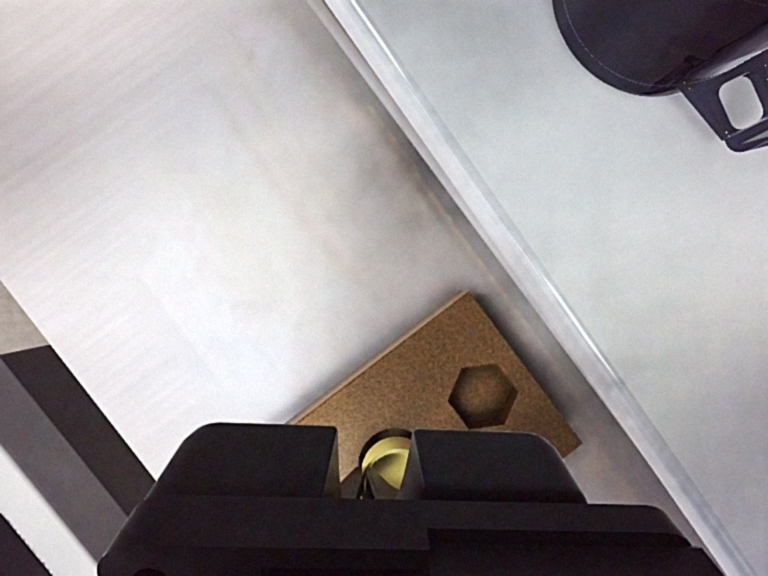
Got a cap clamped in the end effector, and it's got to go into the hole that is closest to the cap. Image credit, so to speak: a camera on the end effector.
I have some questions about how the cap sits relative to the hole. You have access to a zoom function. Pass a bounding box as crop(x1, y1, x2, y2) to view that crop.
crop(340, 400, 470, 530)
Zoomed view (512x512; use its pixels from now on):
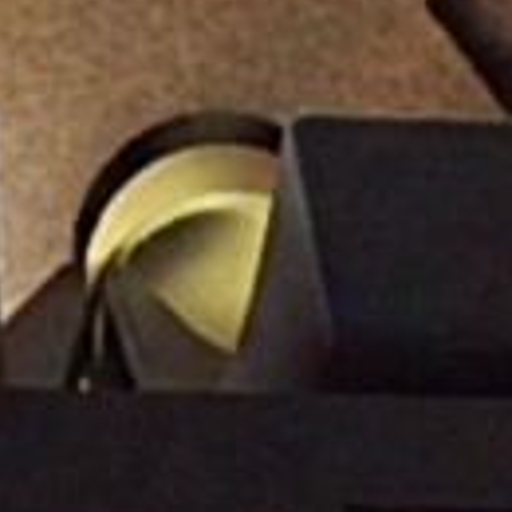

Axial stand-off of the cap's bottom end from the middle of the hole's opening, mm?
1.3 mm

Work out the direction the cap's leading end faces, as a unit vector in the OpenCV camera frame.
[-0.03, 0.01, 1.00]

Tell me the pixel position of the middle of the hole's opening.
[215, 252]

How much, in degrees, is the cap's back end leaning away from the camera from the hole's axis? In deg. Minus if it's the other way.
-2.4

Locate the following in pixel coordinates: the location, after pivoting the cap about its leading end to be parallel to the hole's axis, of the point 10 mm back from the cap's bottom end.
[227, 329]

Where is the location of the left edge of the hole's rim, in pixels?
[73, 271]

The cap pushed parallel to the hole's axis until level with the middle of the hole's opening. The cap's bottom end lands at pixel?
[219, 270]

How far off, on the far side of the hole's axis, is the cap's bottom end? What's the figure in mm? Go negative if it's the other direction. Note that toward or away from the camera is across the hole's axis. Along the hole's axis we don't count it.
2.2

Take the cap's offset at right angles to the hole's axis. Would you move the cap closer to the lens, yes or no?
Yes

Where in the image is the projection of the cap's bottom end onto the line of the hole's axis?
[216, 258]

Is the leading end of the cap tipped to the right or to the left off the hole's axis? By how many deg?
right, 0.1 degrees

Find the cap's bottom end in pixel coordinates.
[220, 276]

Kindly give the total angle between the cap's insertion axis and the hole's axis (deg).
2.4 degrees
